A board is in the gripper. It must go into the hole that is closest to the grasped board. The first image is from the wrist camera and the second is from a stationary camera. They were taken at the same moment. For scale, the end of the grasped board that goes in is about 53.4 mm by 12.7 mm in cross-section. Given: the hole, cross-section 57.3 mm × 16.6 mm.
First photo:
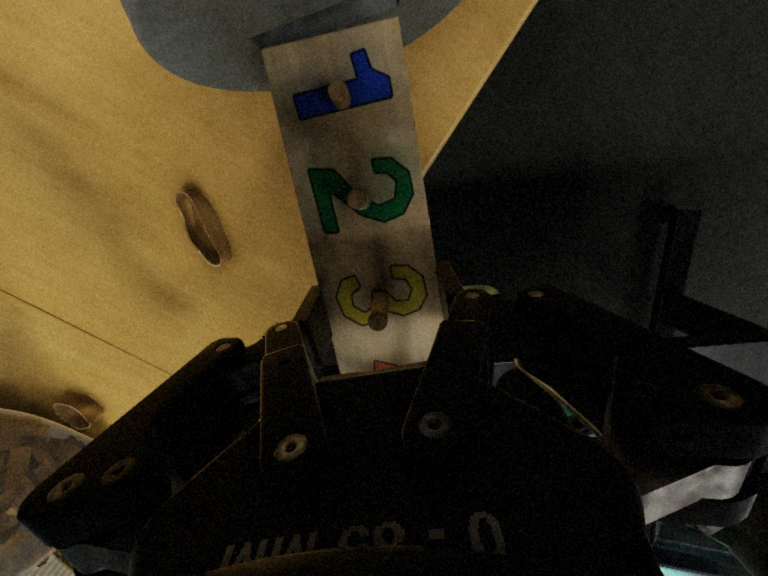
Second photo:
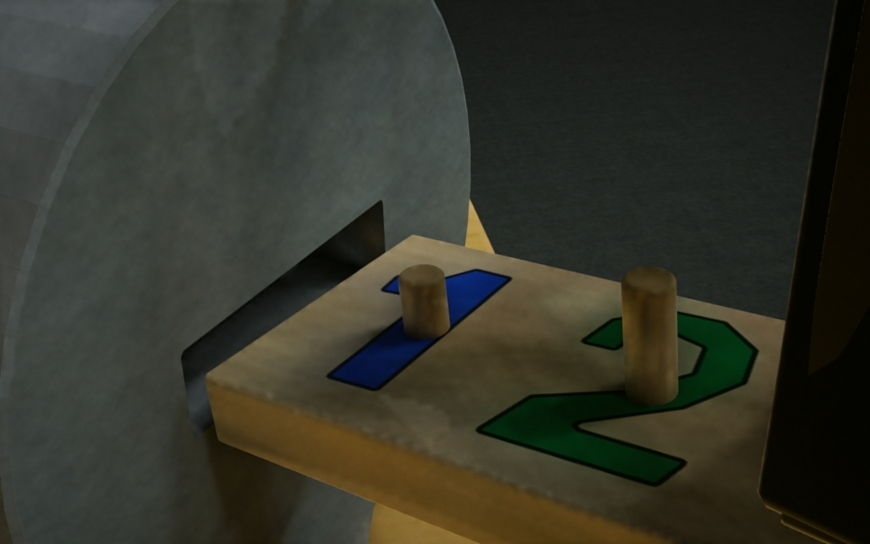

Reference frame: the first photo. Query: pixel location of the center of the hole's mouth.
[327, 21]
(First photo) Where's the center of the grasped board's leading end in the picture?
[331, 40]
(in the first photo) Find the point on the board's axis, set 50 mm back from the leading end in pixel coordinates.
[357, 173]
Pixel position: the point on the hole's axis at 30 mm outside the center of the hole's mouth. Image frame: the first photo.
[352, 106]
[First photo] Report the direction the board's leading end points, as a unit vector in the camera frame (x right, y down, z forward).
[-0.19, -0.96, -0.23]
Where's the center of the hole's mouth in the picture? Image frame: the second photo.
[295, 309]
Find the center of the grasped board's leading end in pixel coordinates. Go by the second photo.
[321, 329]
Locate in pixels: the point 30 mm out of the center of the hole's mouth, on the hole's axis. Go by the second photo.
[449, 356]
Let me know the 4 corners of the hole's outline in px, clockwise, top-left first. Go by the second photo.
[179, 353], [382, 197], [386, 275], [193, 440]
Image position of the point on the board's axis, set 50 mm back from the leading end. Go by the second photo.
[578, 407]
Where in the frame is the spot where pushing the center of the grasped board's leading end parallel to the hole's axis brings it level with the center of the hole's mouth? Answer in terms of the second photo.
[294, 321]
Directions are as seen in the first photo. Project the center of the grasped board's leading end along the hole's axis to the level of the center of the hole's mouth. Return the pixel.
[326, 24]
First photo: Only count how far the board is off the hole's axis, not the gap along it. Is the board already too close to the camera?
No
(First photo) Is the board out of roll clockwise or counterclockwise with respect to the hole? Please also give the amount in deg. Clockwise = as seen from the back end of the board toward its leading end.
0°
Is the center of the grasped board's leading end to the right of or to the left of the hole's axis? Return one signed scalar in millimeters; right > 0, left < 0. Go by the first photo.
-1
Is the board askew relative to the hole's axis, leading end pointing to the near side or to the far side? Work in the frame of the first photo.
far side
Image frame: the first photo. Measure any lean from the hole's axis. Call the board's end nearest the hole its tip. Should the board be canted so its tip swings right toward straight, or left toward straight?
Left
